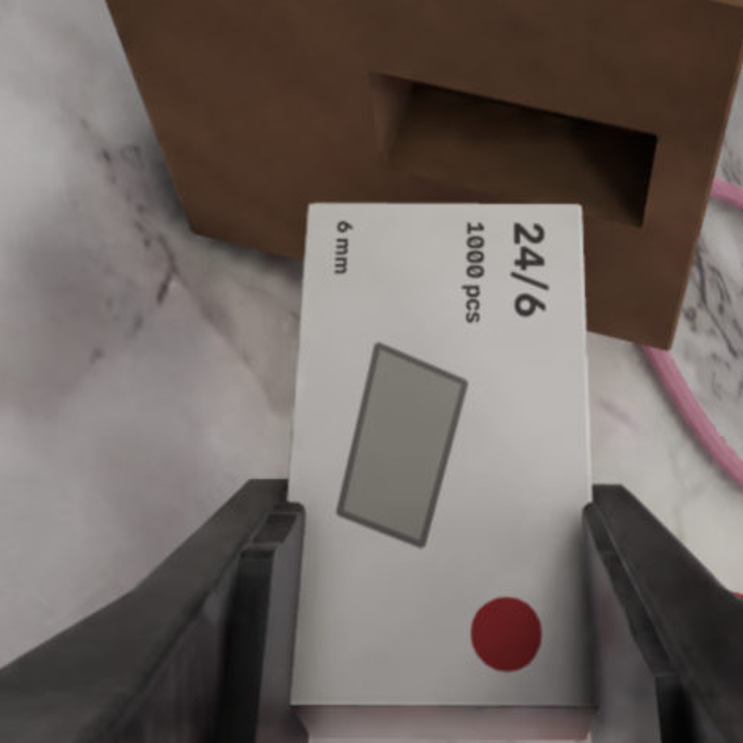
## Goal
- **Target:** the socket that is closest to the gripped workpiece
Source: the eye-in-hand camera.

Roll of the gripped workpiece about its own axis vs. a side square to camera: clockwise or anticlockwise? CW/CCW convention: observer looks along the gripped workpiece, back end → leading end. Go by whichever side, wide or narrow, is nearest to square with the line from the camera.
anticlockwise

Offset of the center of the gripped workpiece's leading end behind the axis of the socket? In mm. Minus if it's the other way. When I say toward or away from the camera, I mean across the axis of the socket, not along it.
-1.6

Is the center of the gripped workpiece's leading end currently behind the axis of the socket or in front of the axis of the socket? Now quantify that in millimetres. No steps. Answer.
in front, 1.6 mm

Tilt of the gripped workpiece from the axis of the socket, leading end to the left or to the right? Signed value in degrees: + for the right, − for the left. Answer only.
-16

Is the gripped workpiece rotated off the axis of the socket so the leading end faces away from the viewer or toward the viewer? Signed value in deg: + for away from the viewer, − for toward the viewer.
3

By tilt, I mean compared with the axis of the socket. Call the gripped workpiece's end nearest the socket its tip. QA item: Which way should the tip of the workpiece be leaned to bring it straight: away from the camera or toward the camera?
The tip should be leaned 3° toward the camera.
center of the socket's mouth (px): [510, 152]
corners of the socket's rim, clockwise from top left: [368, 70], [658, 135], [641, 228], [380, 167]
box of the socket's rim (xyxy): [368, 70, 658, 228]
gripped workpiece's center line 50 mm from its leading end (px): [438, 675]
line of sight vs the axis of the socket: 57°
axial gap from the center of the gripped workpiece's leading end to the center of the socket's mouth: 15.1 mm
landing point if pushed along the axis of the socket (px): [482, 134]
